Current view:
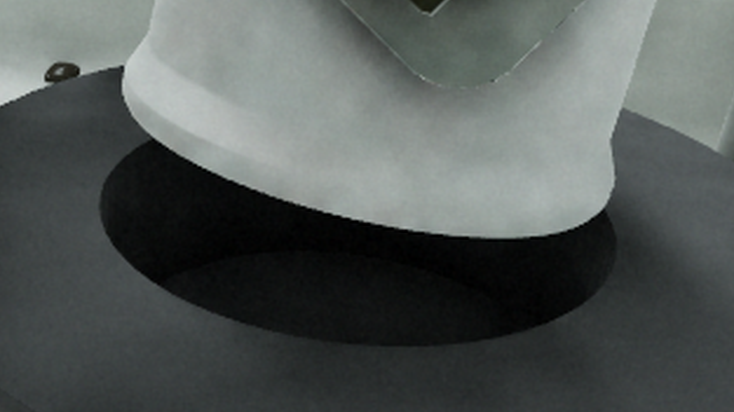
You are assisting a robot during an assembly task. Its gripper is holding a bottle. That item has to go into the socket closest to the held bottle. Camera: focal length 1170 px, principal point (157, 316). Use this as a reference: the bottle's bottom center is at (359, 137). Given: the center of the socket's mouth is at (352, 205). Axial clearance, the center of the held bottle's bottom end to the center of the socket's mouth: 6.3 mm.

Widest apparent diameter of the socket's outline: 519 px
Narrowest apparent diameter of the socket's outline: 233 px
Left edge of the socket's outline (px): (105, 179)
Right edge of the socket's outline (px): (615, 232)
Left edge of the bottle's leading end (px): (125, 83)
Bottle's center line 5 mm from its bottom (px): (373, 83)
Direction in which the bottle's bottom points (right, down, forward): [-0.17, 0.88, 0.45]
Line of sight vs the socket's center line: 63.4°
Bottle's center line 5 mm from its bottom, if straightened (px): (365, 84)
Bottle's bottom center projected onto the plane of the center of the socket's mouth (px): (352, 199)
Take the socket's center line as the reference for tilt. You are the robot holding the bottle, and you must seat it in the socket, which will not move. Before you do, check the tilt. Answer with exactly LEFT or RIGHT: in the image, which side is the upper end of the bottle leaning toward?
RIGHT
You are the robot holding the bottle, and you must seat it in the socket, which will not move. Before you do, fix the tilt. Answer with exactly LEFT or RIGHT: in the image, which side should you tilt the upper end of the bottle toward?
LEFT
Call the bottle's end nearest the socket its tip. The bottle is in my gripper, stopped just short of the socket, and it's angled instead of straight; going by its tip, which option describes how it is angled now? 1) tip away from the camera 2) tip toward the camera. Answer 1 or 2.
2
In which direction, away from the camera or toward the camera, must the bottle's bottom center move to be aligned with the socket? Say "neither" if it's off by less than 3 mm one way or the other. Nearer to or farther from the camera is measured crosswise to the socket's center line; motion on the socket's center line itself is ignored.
neither
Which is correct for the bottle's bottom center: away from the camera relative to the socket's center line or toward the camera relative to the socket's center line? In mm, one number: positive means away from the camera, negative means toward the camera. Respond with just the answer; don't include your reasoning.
1
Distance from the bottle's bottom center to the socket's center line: 1 mm
